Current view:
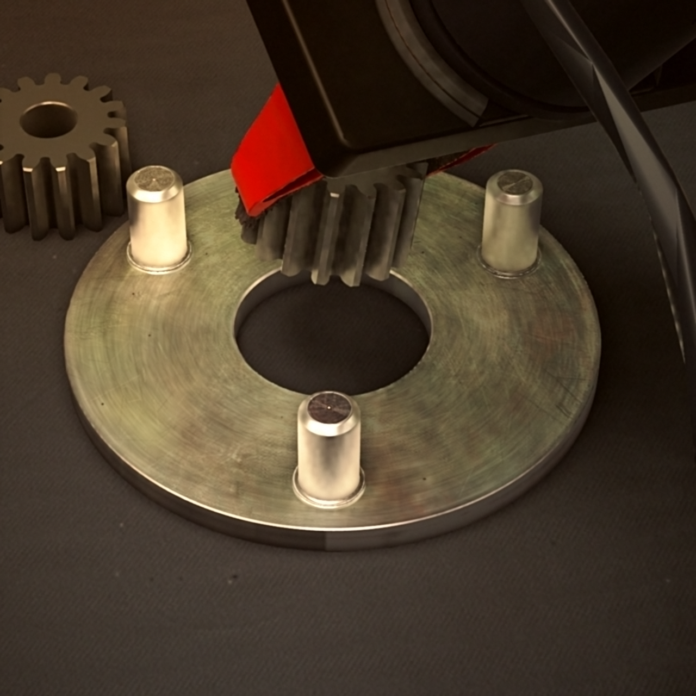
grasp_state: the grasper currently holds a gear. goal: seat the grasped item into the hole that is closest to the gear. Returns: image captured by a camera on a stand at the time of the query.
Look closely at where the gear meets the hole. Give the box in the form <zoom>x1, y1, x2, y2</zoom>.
<zoom>130, 60, 520, 450</zoom>
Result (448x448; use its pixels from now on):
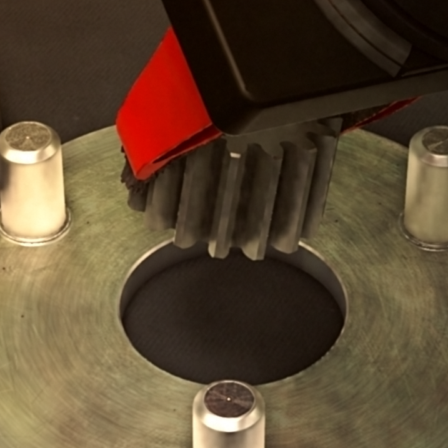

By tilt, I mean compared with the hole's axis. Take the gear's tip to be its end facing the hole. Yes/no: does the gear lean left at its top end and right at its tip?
no

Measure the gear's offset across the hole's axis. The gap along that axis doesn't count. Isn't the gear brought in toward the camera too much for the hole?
Yes

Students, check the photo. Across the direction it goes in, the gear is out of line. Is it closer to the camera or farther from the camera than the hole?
Closer

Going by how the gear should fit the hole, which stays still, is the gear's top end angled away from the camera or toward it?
The top end is angled 10 degrees away from the camera.

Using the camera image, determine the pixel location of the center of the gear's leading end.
(224, 205)

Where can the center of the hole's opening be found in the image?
(233, 304)

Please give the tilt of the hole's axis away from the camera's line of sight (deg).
46

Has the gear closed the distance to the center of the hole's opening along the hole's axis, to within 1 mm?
No

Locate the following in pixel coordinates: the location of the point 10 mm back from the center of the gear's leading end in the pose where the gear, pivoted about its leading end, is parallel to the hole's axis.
(224, 170)

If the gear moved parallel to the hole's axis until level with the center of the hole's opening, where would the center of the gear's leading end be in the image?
(224, 310)
